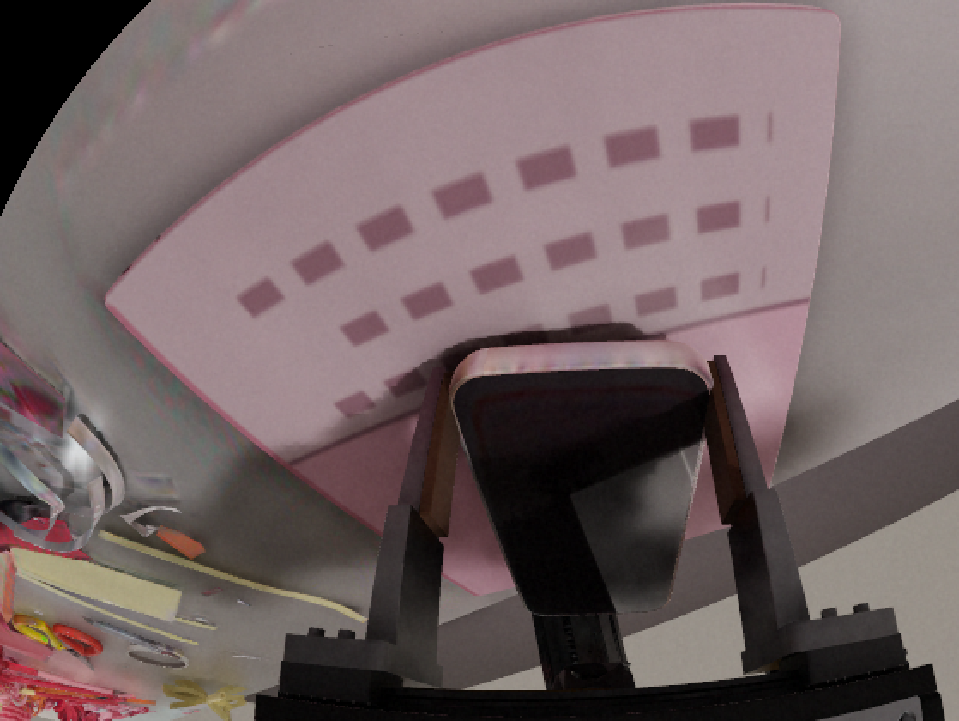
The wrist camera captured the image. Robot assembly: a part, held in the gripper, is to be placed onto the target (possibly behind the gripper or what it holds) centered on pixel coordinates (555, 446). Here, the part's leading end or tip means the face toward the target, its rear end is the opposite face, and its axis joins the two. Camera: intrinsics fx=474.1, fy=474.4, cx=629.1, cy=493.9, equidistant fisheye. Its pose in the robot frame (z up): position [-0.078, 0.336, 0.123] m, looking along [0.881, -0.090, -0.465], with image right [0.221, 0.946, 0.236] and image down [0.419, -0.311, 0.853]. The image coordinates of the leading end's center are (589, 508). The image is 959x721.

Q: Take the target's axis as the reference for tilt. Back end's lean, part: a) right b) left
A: b

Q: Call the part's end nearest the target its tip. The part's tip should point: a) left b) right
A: a

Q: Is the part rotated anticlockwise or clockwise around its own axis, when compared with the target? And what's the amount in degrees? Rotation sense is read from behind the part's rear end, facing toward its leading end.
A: Clockwise, 11 degrees

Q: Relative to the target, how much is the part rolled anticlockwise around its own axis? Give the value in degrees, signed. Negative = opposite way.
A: -11

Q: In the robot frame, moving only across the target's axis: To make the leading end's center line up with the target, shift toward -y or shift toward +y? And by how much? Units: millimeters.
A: -y, 5.4 mm

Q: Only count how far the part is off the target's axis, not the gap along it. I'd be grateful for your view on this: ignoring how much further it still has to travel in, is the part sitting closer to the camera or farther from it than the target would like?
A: farther

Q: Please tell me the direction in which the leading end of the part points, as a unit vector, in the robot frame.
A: [0.18, 0.13, -0.98]

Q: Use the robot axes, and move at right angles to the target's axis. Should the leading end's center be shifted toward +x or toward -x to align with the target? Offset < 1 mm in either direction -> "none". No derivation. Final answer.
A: -x

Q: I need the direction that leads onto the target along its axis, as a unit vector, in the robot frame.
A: [0.00, 0.00, -1.00]

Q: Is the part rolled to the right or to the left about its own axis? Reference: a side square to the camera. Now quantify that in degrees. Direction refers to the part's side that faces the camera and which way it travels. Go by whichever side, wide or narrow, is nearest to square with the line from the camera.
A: Left, 2 degrees

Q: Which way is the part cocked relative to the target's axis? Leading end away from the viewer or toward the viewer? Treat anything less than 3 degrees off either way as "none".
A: Away

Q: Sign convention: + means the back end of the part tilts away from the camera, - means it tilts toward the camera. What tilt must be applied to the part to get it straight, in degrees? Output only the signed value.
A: +9
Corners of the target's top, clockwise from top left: (97, 302), (844, 10), (763, 517), (475, 597)
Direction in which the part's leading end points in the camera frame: [-0.07, -0.80, 0.60]
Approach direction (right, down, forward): [-0.24, -0.85, 0.47]
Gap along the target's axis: 24.8 mm
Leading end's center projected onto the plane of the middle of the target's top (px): (578, 458)
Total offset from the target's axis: 14.7 mm
